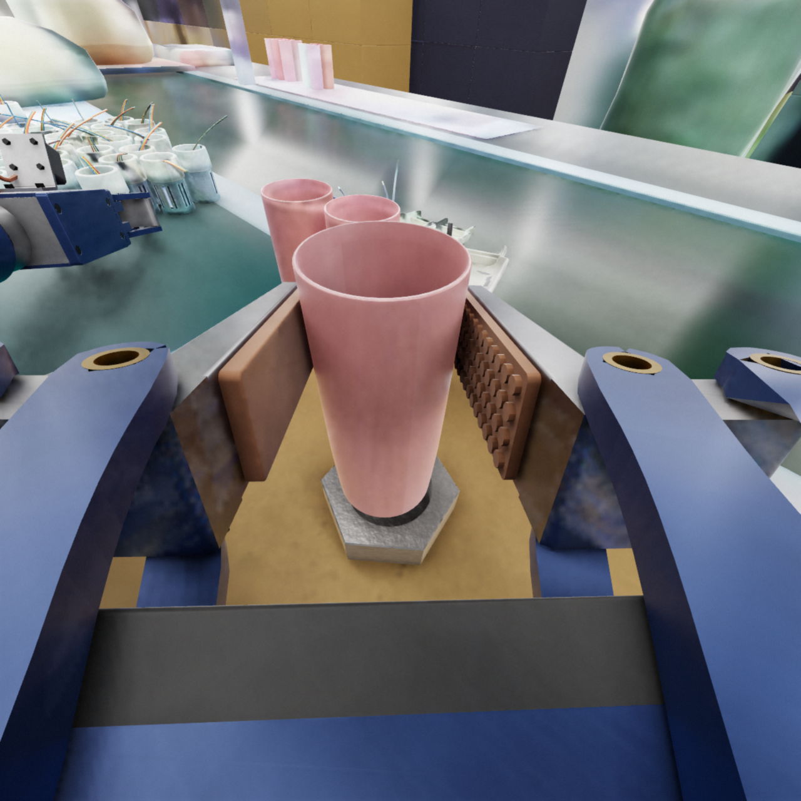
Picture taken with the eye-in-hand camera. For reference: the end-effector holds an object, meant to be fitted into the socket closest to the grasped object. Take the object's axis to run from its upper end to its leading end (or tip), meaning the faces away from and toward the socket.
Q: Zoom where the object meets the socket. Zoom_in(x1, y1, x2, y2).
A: zoom_in(200, 180, 610, 590)
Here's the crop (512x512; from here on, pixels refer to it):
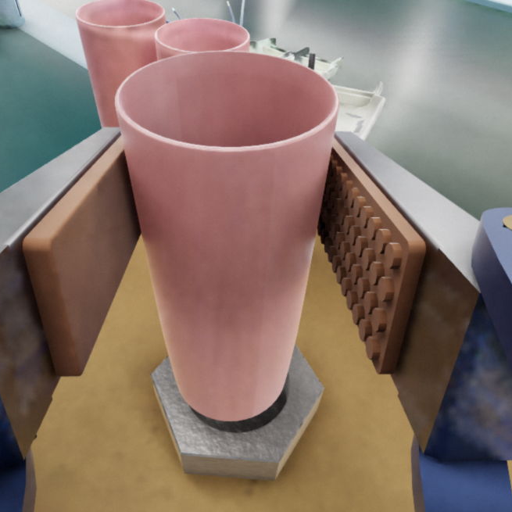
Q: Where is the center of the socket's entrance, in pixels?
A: (237, 380)
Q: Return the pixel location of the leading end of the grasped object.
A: (231, 370)
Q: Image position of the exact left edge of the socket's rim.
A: (183, 380)
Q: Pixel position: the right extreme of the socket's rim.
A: (289, 381)
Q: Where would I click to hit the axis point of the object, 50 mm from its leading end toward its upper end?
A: (230, 262)
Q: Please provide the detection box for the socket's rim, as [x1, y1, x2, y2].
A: [183, 336, 289, 432]
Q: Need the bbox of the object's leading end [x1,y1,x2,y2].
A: [175, 326, 285, 422]
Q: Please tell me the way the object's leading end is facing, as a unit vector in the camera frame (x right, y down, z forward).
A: [-0.03, 0.68, 0.73]
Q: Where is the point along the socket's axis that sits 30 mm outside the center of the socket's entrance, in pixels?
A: (238, 332)
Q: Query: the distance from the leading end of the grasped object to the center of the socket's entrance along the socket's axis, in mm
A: 13.6 mm
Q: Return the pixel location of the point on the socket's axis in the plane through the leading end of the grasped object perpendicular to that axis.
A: (237, 360)
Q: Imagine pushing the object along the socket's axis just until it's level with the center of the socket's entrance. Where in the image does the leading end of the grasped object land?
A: (230, 389)
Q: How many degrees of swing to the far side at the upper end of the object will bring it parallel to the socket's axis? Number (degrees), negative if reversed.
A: -1
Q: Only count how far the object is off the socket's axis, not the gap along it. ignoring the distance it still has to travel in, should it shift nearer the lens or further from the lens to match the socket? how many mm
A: further from the lens, 3.6 mm
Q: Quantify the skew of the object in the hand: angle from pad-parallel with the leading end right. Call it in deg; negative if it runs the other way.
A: 1
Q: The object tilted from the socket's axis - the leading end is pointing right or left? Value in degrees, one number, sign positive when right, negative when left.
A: 1
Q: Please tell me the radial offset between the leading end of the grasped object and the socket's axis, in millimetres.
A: 4.2 mm
